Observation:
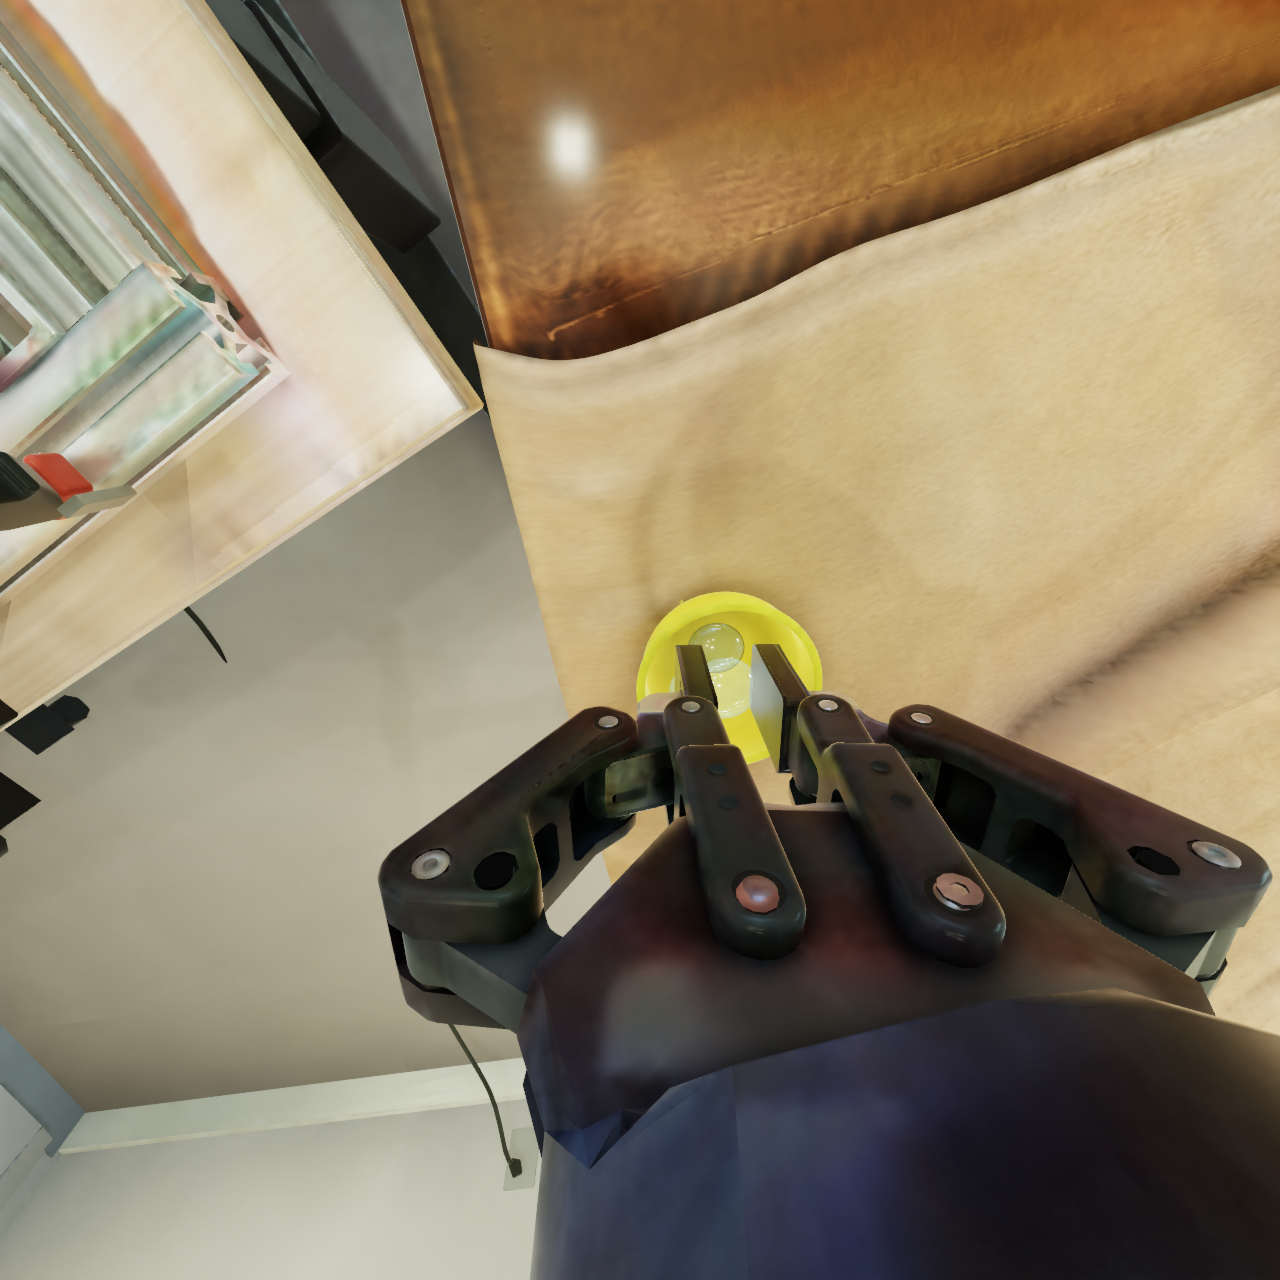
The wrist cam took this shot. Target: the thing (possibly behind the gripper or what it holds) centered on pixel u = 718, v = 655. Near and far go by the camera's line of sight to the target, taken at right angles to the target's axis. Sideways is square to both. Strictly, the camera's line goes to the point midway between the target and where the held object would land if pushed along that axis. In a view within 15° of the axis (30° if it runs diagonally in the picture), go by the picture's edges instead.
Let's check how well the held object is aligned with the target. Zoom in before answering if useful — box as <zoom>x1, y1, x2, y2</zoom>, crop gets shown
<zoom>680, 610, 790, 720</zoom>
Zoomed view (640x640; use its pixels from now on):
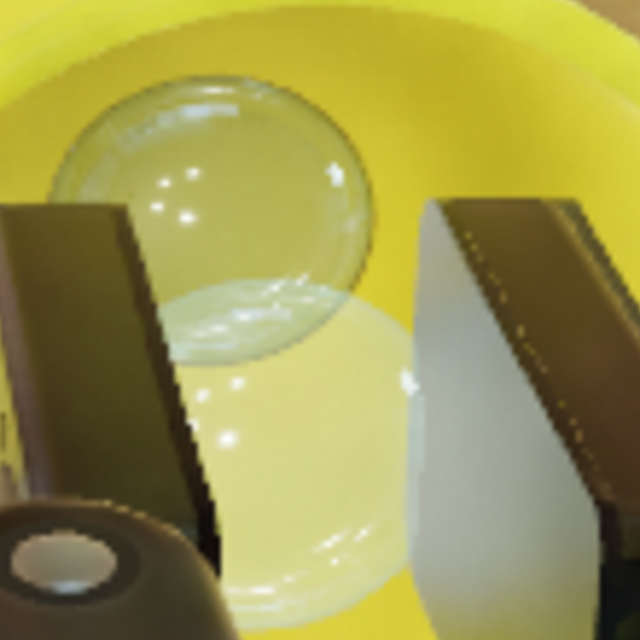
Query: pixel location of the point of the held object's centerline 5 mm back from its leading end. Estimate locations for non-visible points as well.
[266, 478]
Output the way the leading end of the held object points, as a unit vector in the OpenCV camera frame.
[-0.03, -0.40, 0.92]
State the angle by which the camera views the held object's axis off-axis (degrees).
30°
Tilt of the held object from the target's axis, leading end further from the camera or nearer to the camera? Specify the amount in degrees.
0°
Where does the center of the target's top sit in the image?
[224, 264]
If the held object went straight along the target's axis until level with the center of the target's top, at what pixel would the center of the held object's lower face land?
[182, 235]
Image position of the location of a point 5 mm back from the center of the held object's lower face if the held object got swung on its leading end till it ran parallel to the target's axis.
[266, 478]
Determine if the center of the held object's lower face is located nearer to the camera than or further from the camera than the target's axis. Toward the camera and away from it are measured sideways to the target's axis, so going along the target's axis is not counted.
Nearer
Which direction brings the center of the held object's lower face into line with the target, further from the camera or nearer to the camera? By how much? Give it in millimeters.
Further, 2.8 mm
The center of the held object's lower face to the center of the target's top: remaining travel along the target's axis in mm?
25.6 mm
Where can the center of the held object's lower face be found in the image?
[250, 433]
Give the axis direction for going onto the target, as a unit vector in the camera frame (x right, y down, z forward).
[-0.03, -0.40, 0.92]
